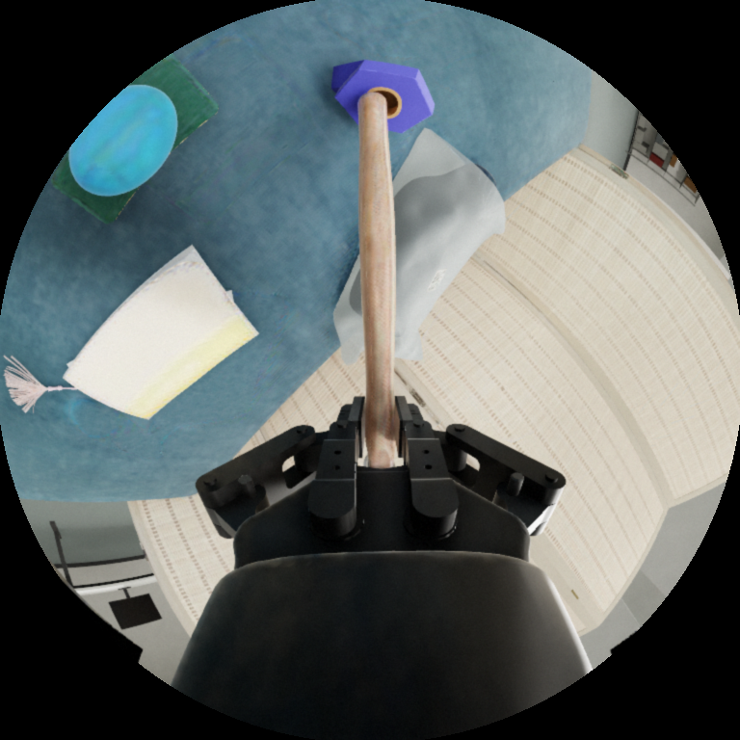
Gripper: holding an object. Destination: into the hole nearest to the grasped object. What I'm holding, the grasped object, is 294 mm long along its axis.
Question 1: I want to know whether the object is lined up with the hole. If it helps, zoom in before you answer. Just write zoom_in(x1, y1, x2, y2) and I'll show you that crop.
zoom_in(310, 50, 450, 190)
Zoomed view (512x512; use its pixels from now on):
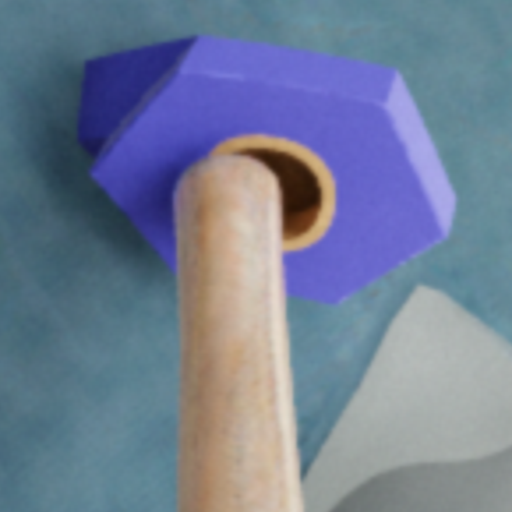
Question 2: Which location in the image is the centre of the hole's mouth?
(266, 196)
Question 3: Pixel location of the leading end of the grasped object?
(226, 195)
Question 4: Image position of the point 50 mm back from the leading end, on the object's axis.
(233, 349)
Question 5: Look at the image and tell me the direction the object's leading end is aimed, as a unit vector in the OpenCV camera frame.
[-0.02, -0.99, -0.14]
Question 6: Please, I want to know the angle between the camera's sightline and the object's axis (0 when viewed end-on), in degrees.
38.9 deg
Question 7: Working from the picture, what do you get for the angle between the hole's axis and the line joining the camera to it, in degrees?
39.9 deg
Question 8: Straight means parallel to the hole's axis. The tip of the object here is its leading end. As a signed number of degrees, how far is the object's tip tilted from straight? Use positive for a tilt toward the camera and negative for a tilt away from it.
-3.4°
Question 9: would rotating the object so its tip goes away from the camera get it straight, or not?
no
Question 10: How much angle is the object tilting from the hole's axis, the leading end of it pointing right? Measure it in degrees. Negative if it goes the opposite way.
-13.7
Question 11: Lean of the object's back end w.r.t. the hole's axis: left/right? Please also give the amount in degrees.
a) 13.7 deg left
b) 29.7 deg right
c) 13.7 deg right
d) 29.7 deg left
c
